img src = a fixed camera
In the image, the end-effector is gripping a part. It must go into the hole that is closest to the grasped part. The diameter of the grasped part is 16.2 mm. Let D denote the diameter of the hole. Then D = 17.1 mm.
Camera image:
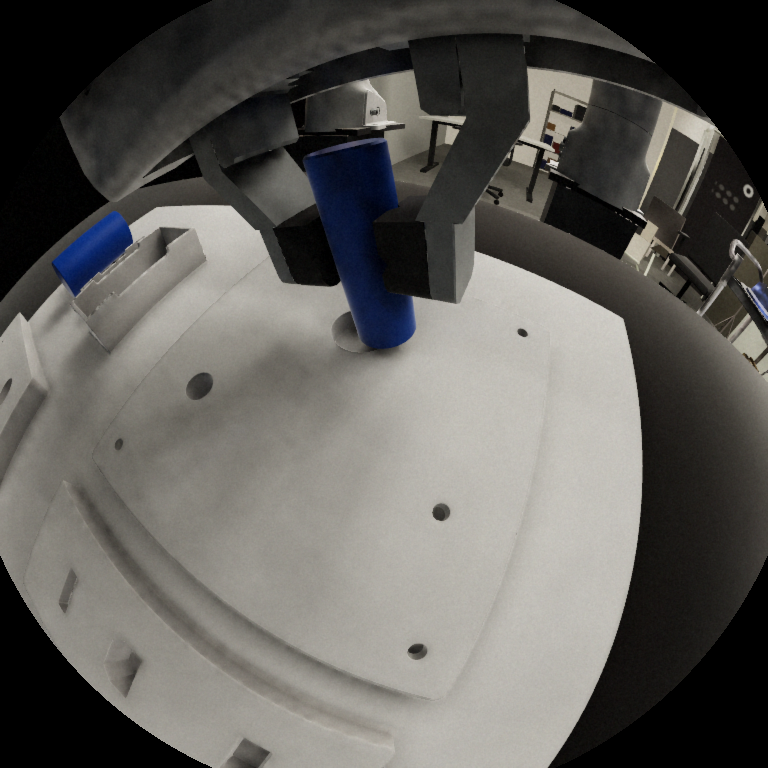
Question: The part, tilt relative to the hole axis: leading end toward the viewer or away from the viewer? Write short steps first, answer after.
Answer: If it were straight, the part would be seen about 45° from end-on
It's seen about 49° from end-on
Its top leans 49 - 45 = 4° away from the viewer, so its leading end points toward the viewer
Answer: Toward

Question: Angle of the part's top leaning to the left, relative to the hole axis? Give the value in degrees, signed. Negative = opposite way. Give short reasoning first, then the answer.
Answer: Leading end at (387, 328)
30 mm back along its center line: (364, 228)
If it were straight, that would be at (394, 230)
The difference has a component of 30.1 px to the left
At about 4.75 px/mm, that's 30.1 / 4.75 = 6.3 mm
Its top leans asin(6.3 / 30) = 12° that way, so its leading end points to the right
Answer: +12

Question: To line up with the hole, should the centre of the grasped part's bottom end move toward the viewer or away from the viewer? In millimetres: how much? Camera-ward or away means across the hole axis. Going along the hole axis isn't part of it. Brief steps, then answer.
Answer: Leading end at (387, 328), hole at (361, 329)
Gap along the axis ≈ 2.1 mm
Pushed straight in, it lands at (386, 333)
Its miss has a component of 4.4 px toward the viewer
Scale that way ≈ 2.52 px/mm
Offset = 4.4 / 2.52 = 1.7 mm
Answer: 1.7 mm away
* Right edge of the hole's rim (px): (391, 329)
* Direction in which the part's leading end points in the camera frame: [0.17, 0.60, 0.78]
